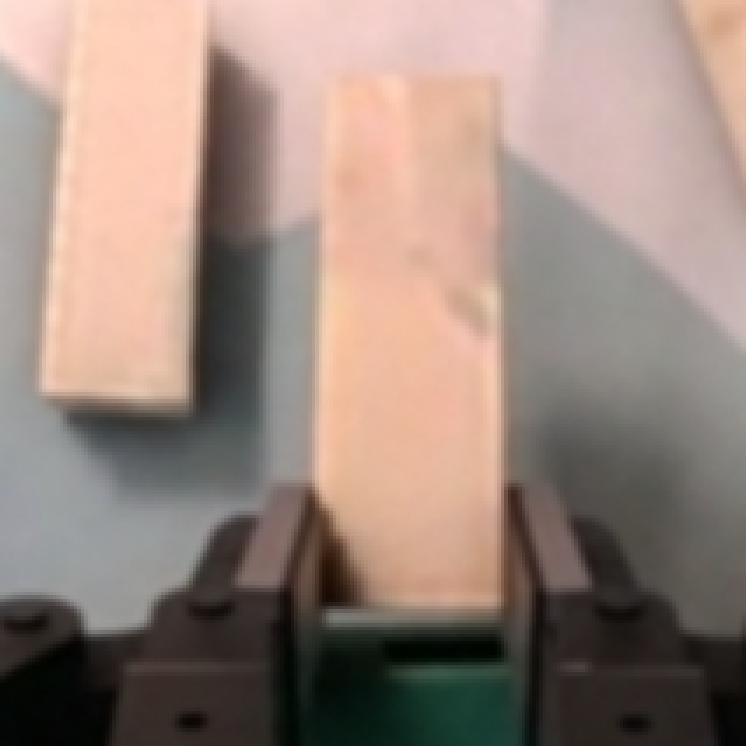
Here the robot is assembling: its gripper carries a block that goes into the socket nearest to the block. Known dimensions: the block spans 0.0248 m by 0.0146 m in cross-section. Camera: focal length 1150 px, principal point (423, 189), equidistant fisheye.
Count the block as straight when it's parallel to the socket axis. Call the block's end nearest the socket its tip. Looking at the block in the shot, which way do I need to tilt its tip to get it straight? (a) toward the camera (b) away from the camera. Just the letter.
b

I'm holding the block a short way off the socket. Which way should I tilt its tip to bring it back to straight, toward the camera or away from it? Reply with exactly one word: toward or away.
away

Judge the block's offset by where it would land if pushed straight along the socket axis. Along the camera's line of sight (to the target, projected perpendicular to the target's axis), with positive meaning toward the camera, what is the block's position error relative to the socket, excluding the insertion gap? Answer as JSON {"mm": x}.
{"mm": 3.6}

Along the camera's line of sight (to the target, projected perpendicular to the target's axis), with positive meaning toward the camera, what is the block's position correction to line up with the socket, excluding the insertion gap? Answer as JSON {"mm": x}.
{"mm": -3.6}

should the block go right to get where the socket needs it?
yes
